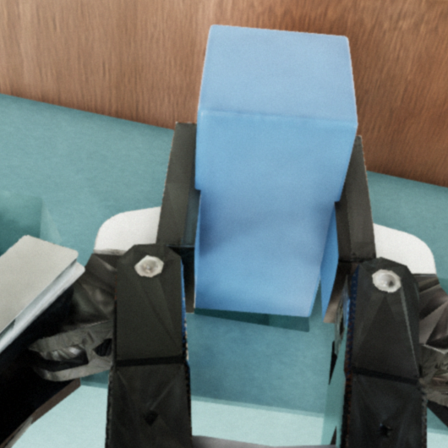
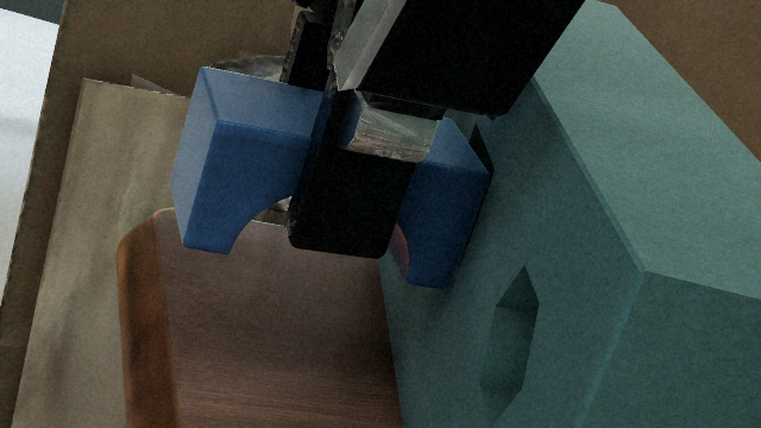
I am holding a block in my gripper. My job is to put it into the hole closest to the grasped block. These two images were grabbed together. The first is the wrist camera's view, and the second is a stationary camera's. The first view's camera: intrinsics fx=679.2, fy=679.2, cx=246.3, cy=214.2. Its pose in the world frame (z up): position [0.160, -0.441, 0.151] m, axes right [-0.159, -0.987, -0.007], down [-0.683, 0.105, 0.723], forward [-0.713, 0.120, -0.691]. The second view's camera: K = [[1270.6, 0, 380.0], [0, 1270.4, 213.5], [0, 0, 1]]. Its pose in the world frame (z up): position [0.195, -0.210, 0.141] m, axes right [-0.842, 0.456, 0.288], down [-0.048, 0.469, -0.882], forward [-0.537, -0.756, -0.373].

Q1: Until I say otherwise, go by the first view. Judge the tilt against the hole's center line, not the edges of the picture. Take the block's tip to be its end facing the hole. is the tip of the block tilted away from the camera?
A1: yes
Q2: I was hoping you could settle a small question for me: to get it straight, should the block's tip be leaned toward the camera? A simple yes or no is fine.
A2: Yes
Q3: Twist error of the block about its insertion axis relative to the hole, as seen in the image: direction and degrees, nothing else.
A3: clockwise 2.4°
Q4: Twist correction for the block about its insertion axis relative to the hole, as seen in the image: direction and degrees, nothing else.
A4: counterclockwise 2.4°
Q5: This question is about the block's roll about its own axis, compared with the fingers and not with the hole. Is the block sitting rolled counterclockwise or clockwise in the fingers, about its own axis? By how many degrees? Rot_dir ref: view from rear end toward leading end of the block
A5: clockwise, 0.7 degrees
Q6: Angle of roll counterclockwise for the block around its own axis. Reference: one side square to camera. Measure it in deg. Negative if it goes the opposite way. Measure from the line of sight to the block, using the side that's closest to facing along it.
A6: +3.3
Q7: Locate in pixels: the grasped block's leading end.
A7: [253, 266]
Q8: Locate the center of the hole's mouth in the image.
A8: [251, 274]
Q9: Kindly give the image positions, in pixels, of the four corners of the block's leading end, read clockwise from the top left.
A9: [201, 219], [308, 228], [310, 318], [190, 309]
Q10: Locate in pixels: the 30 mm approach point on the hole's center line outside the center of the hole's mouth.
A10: [286, 194]
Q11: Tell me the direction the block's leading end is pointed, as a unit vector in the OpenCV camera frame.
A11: [-0.07, 0.69, 0.72]
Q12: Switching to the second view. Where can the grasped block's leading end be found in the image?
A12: [450, 203]
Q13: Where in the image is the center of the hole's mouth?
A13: [463, 205]
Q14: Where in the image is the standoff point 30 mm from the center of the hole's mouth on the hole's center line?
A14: [336, 173]
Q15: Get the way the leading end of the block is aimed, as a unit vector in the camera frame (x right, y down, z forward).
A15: [0.92, 0.16, 0.35]
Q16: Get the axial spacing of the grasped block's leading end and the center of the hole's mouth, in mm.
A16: 3 mm
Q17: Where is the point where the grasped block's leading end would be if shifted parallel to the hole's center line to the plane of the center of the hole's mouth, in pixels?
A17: [463, 206]
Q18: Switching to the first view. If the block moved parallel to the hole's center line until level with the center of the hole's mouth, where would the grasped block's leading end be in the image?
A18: [249, 273]
